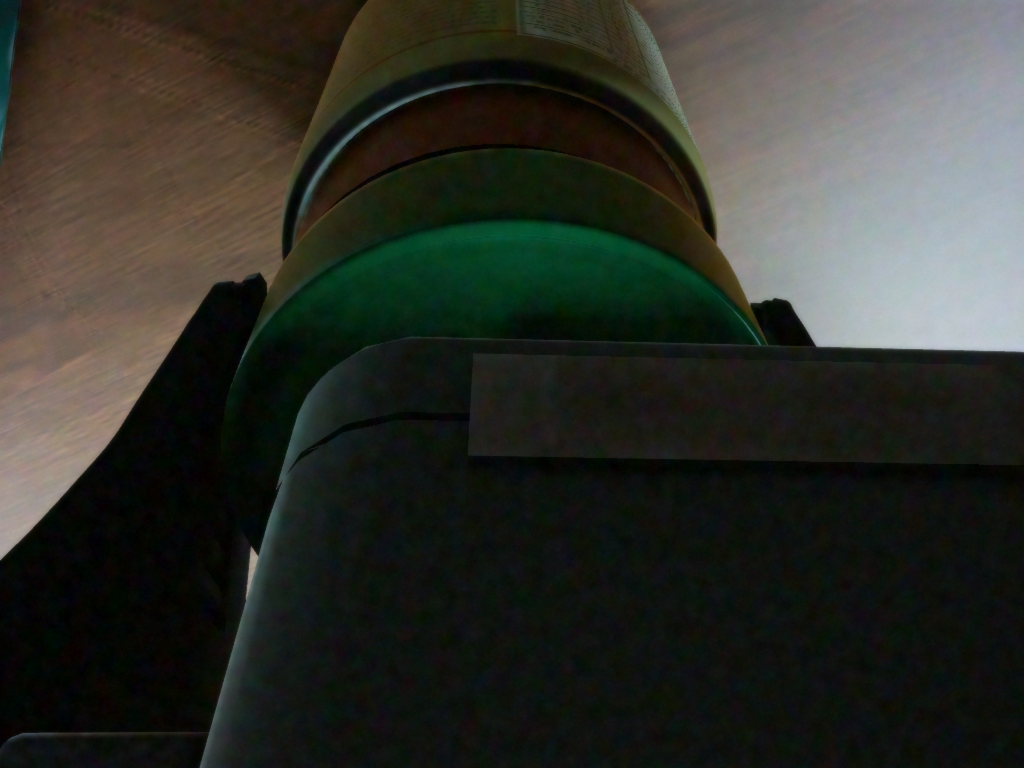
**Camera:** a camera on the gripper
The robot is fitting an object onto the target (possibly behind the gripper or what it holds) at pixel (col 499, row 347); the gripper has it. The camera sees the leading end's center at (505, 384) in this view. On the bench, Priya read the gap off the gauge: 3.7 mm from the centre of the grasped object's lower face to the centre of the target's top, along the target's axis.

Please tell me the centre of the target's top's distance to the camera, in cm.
13.8 cm
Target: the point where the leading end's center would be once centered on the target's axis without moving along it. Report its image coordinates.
(499, 364)
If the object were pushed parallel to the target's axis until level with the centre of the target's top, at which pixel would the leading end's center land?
(505, 367)
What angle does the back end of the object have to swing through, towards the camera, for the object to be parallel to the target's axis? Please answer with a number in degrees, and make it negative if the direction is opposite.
-4
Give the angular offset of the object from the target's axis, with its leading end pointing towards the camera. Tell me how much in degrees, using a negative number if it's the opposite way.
-4
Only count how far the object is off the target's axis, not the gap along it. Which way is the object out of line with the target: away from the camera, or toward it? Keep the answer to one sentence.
It is out of line away from the camera.
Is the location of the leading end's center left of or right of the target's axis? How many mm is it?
0.9 mm right
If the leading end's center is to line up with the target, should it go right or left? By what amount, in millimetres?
0.9 mm left
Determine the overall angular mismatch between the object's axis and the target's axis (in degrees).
4
